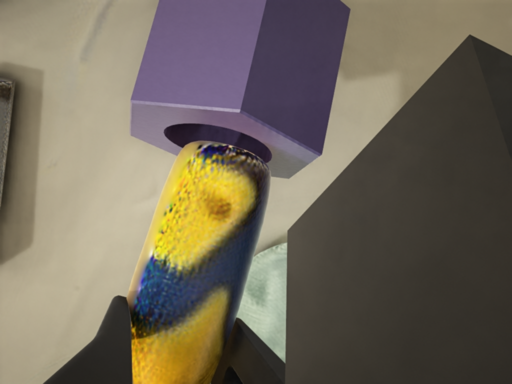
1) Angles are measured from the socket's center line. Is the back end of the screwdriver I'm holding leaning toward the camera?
No.
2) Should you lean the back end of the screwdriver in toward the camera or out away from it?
toward
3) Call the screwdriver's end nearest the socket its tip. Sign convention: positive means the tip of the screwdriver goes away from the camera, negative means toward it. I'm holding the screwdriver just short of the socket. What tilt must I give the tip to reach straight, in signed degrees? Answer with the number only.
7.8
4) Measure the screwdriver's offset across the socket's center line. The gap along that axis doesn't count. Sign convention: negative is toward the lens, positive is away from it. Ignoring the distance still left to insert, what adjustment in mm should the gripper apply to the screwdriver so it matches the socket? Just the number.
4
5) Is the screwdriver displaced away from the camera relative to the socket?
No
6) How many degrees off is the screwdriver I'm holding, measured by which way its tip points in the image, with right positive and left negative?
3.5°
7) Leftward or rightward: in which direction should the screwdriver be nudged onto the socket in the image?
Leftward
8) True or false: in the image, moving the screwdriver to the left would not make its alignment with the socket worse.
True
